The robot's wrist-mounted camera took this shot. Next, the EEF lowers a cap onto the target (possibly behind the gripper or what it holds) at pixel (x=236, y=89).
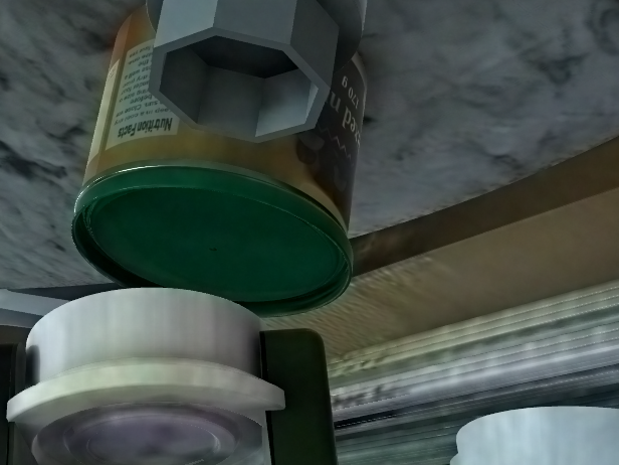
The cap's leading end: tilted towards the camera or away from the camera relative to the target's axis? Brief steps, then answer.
If it were straight, the cap would be seen about 70° from end-on
It's seen about 62° from end-on
Its tail end leans 70 - 62 = 8° towards the camera, so its leading end points away from the camera
Answer: Away
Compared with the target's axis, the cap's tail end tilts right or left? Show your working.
Leading end at (151, 347)
10 mm back along its center line: (152, 426)
If it were straight, that would be at (135, 429)
The difference has a component of 16.4 px right
At about 8.91 px/mm, that's 16.4 / 8.91 = 1.8 mm
Its tail end leans asin(1.8 / 10) = 10° that way, so its leading end points left
Answer: Right
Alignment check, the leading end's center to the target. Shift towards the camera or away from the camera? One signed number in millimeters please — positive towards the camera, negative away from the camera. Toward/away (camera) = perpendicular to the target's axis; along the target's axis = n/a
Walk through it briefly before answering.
Leading end at (151, 347), target at (236, 89)
Gap along the axis ≈ 35.1 mm
Pushed straight on, it lands at (200, 93)
Its miss has a component of 11.1 px away from the camera
Scale that way ≈ 4.59 px/mm
Offset = 11.1 / 4.59 = 2.4 mm
Answer: +2.4
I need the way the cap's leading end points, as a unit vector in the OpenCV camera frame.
[-0.06, -0.90, 0.44]
